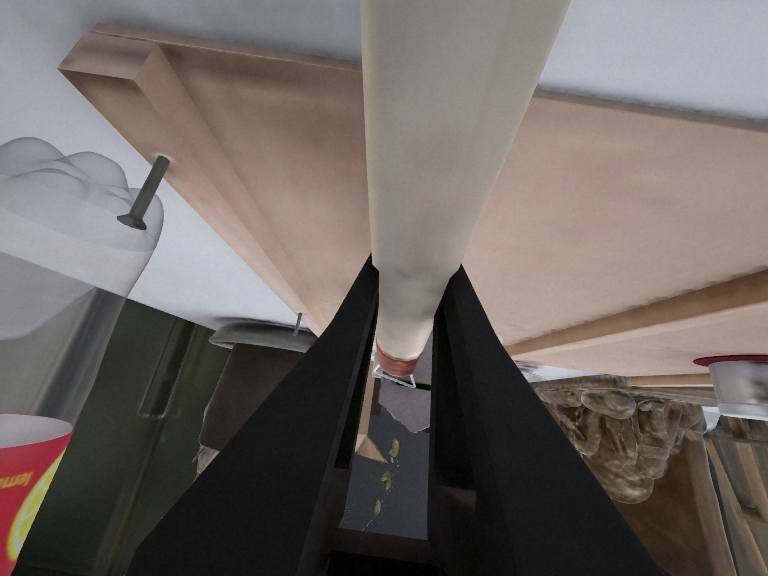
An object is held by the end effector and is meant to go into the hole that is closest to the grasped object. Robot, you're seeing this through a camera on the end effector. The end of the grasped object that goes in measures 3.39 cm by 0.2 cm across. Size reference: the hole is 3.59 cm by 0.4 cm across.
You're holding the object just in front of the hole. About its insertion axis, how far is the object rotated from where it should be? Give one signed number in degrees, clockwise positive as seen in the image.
+11°
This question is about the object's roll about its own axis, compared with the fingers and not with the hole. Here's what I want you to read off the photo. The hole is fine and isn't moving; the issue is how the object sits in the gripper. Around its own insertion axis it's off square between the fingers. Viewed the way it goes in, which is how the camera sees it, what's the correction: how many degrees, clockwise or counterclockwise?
14 degrees counterclockwise
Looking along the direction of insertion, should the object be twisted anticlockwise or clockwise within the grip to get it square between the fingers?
anticlockwise
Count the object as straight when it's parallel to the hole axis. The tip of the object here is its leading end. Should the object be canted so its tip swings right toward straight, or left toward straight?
Left
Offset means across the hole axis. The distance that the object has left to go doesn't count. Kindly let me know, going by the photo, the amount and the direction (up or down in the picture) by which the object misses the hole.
Up, 4.3 mm
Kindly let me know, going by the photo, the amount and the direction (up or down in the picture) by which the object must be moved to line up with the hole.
Down, 4.3 mm
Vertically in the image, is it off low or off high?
High
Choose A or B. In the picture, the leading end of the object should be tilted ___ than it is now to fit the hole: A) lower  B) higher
B
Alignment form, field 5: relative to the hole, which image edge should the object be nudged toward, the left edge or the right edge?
Right edge
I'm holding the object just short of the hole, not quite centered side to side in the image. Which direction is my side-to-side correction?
Rightward.
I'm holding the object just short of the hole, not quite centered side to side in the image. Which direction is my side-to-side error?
Leftward.
